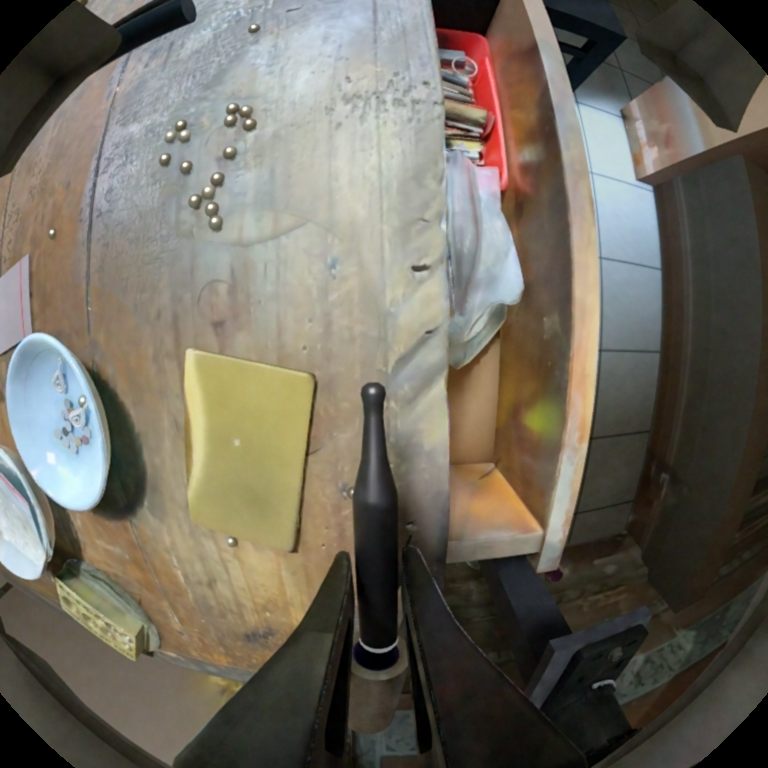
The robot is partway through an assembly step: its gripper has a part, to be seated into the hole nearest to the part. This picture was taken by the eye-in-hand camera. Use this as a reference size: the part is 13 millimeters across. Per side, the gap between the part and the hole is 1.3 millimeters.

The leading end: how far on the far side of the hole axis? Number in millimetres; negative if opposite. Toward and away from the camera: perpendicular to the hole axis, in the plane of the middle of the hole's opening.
-3.0

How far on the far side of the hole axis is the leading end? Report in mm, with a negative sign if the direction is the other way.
-3.0

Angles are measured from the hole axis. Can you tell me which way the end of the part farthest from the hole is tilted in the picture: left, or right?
Left

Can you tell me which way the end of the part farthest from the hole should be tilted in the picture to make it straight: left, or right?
Right

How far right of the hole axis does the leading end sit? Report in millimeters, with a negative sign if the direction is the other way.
0.5

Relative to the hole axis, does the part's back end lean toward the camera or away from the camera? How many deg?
7 degrees away

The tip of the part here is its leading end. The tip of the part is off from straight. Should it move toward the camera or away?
away
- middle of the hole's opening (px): (376, 652)
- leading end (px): (378, 643)
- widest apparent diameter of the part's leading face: 35 px
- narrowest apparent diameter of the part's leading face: 23 px
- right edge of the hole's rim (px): (397, 655)
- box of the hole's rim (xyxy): [354, 637, 397, 669]
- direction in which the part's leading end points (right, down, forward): [0.01, 1.00, 0.06]
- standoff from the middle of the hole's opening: 11.5 mm
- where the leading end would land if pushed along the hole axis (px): (376, 659)
